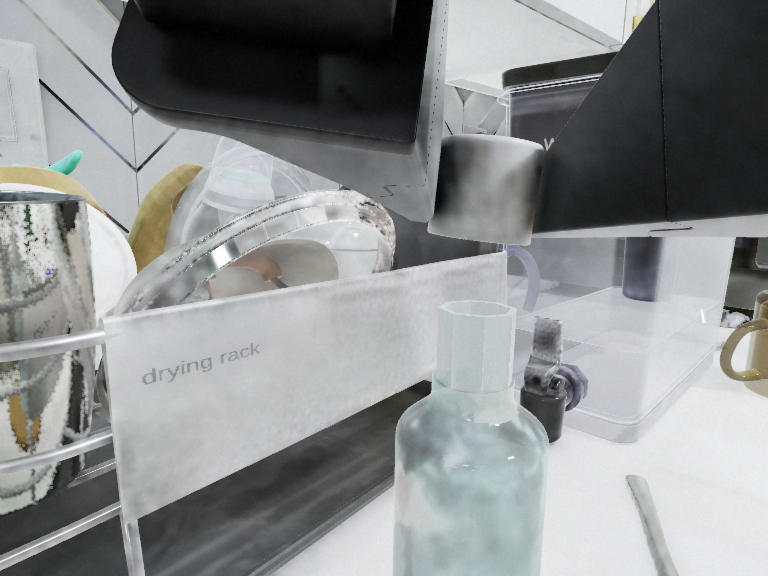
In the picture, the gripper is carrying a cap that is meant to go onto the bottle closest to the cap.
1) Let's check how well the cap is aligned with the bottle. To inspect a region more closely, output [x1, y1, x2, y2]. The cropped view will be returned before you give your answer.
[340, 160, 620, 440]
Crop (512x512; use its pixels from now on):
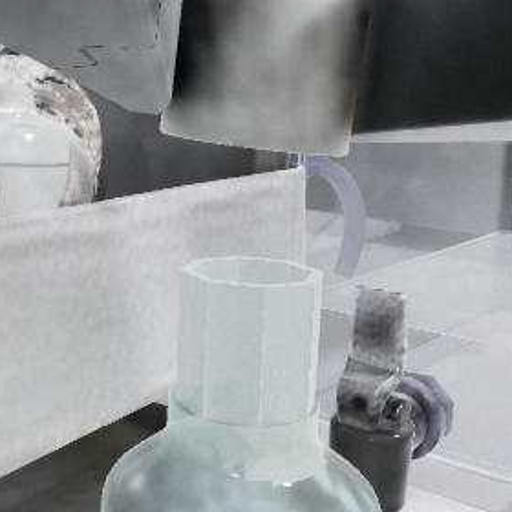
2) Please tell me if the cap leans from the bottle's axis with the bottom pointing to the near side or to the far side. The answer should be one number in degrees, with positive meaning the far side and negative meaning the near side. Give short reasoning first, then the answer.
If it were straight, the cap would be seen about 85° from end-on
It's seen about 87° from end-on
Its upper end leans 87 - 85 = 2° to the far side, so its bottom points to the near side
Answer: -2
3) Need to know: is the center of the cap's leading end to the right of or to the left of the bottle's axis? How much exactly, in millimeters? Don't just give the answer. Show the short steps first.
Bottom at (251, 143), bottle at (251, 270)
Gap along the axis ≈ 16.1 mm
Pushed straight on, it lands at (245, 270)
Its miss has a component of 6.2 px left
Scale that way ≈ 8.02 px/mm
Offset = 6.2 / 8.02 = 0.8 mm
Answer: Left, 0.8 mm
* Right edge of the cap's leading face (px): (347, 155)
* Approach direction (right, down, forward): [-0.02, 0.98, 0.18]
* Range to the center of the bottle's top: 11.6 cm
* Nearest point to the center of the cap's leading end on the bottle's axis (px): (258, 143)
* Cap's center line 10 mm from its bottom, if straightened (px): (256, 61)
